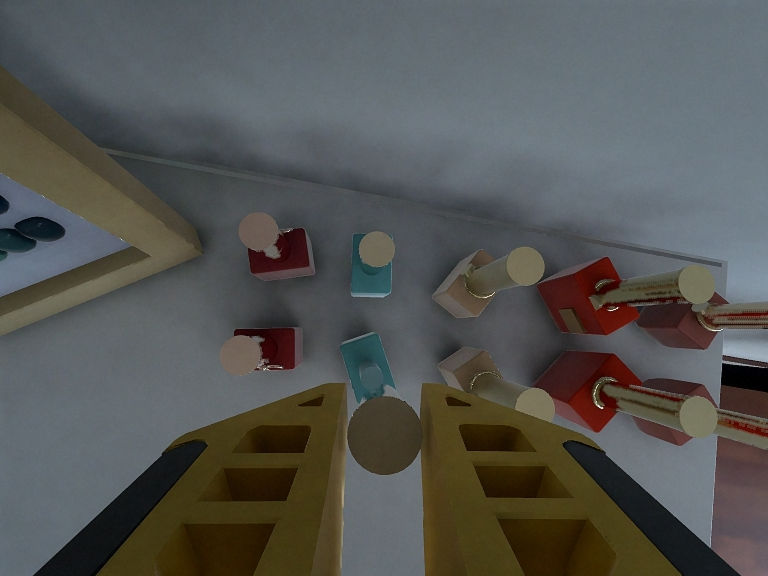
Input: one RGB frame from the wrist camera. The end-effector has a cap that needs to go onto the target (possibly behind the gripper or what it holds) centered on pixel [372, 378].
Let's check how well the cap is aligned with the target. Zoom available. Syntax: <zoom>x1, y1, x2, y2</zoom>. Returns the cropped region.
<zoom>310, 340, 430, 460</zoom>
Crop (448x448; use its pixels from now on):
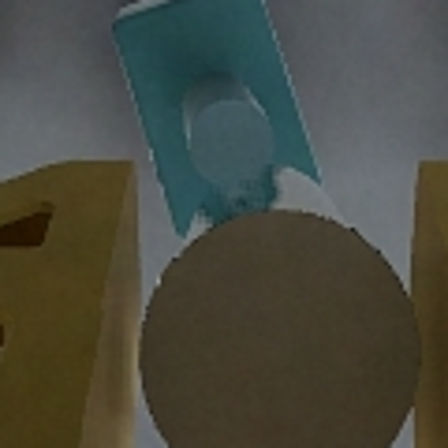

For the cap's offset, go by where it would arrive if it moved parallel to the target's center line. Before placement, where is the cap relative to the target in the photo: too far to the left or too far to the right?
It's too far to the right.

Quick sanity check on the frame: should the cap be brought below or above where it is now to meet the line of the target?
Above

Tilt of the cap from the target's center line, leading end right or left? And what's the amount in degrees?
Right, 3.4 degrees

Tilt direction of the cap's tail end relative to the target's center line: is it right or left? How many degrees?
Left, 3.4 degrees

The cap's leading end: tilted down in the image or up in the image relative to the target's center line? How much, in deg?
Down, 3.7 degrees

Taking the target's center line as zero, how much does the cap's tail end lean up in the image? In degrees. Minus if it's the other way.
3.7
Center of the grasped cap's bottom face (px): (266, 241)
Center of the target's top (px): (231, 143)
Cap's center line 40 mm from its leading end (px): (278, 336)
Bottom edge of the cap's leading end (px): (266, 321)
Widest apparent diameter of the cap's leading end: 158 px
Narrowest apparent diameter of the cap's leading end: 151 px
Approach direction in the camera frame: [-0.08, 0.10, 0.99]
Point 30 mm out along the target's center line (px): (249, 188)
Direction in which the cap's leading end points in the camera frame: [-0.02, 0.16, 0.99]

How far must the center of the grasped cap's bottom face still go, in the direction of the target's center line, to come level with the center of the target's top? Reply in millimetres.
Hard to tell from nearly end-on: roughly 22 to 39 mm. A side view would settle it.
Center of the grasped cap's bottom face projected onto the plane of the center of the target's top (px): (240, 174)
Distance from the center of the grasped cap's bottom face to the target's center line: 3 mm
